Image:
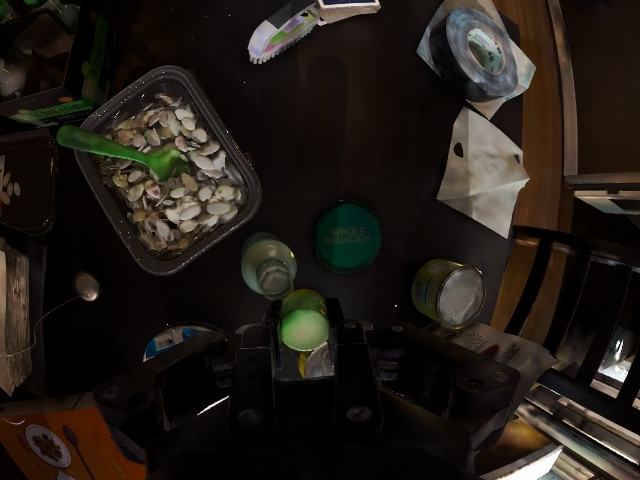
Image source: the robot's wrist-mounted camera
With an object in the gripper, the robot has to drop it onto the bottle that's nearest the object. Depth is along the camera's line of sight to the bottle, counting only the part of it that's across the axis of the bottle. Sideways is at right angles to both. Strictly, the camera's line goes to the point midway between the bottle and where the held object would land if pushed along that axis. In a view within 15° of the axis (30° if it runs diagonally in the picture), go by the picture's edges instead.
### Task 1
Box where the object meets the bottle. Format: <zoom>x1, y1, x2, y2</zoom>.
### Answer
<zoom>240, 210, 360, 330</zoom>
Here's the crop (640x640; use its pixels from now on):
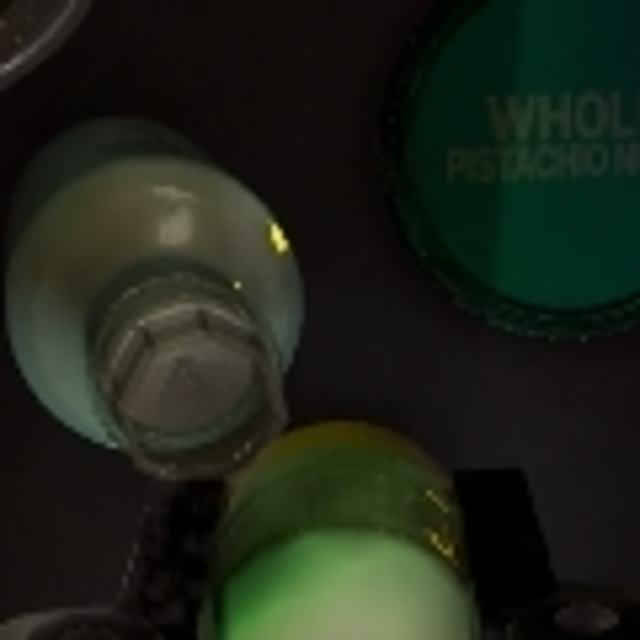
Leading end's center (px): (340, 558)
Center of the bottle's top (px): (203, 412)
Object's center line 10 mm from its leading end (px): (342, 604)
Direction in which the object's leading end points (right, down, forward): [-0.07, -0.21, 0.97]
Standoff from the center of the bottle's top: 36 mm
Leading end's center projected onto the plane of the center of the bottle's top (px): (281, 458)
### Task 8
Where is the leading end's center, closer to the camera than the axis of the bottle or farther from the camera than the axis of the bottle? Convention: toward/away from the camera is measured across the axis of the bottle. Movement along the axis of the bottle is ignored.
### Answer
Farther
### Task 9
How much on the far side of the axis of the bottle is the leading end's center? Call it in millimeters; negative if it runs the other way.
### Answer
10
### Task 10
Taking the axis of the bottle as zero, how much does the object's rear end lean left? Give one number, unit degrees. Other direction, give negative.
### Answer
12
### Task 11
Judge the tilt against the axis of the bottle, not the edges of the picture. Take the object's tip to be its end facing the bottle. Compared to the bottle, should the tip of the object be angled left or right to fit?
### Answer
Left.
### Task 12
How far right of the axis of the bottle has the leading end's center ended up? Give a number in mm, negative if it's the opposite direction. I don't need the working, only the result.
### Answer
6
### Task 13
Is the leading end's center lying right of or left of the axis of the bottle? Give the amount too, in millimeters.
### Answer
6 mm right
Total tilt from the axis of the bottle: 12°
